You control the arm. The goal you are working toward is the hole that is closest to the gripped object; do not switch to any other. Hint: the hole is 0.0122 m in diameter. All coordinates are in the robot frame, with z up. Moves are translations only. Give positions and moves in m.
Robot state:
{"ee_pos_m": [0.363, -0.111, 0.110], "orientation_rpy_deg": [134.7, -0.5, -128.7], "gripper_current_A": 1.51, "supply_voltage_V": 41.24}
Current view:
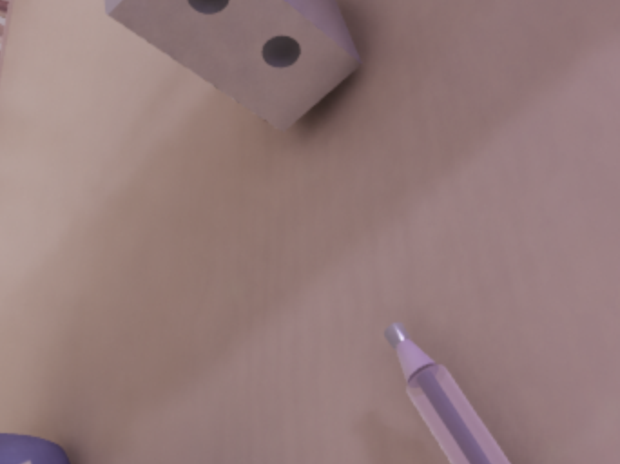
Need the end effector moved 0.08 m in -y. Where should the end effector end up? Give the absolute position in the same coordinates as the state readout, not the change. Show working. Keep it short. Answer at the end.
Now at [0.363, -0.111, 0.110]
Move by [0.000, -0.080, 0.000]
x: 0.363 + 0.000 = 0.363
y: -0.111 - 0.080 = -0.191
z: 0.110 + 0.000 = 0.110
So: [0.363, -0.191, 0.110]
